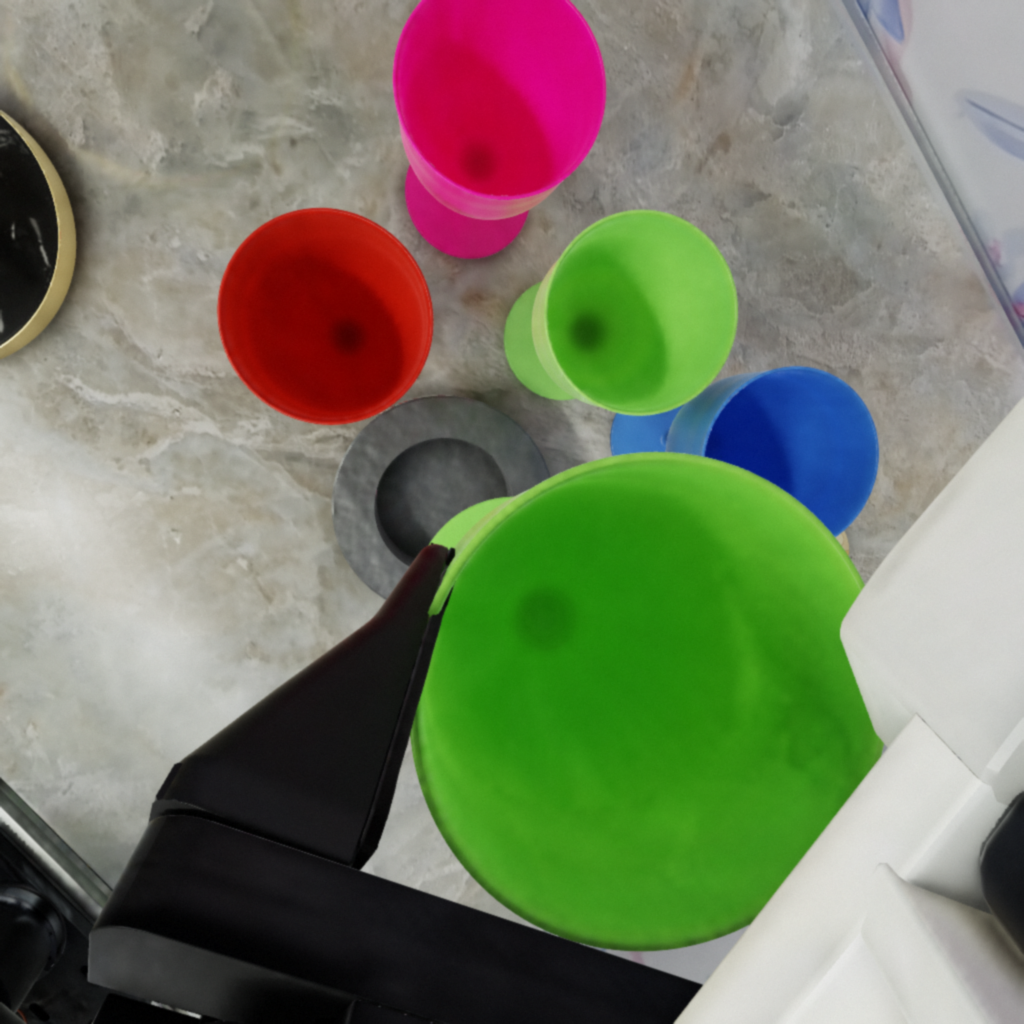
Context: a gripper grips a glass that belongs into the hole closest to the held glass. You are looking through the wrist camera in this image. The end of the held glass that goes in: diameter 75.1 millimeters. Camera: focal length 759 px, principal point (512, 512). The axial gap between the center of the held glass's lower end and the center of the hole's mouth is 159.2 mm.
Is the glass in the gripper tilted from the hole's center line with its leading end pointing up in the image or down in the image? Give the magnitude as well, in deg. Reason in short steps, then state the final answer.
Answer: Leading end at (513, 595)
50 mm back along its center line: (536, 611)
If it were straight, that would be at (534, 637)
The difference has a component of 24.8 px up in the image
At about 3.04 px/mm, that's 24.8 / 3.04 = 8.2 mm
Its back end leans asin(8.2 / 50) = 9° that way, so its leading end points down in the image
=> down, 9°

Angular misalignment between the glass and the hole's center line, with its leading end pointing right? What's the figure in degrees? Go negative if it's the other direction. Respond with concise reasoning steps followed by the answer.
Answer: Leading end at (513, 595)
50 mm back along its center line: (536, 611)
If it were straight, that would be at (534, 637)
The difference has a component of 1.9 px right
At about 3.12 px/mm, that's 1.9 / 3.12 = 0.6 mm
Its back end leans asin(0.6 / 50) = 1° that way, so its leading end points left
=> -1

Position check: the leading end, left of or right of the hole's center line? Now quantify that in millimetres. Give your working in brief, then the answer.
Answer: Leading end at (513, 595), hole at (445, 507)
Gap along the axis ≈ 159.2 mm
Pushed straight in, it lands at (476, 522)
Its miss has a component of 31.4 px right
Scale that way ≈ 1.71 px/mm
Offset = 31.4 / 1.71 = 18.4 mm
=> right, 18.4 mm

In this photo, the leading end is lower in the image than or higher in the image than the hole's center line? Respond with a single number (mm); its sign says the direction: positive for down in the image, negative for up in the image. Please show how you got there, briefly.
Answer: Leading end at (513, 595), hole at (445, 507)
Gap along the axis ≈ 159.2 mm
Pushed straight in, it lands at (476, 522)
Its miss has a component of 15.6 px down in the image
Scale that way ≈ 1.69 px/mm
Offset = 15.6 / 1.69 = 9.2 mm
=> 9.2

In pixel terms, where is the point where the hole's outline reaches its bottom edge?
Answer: (446, 575)
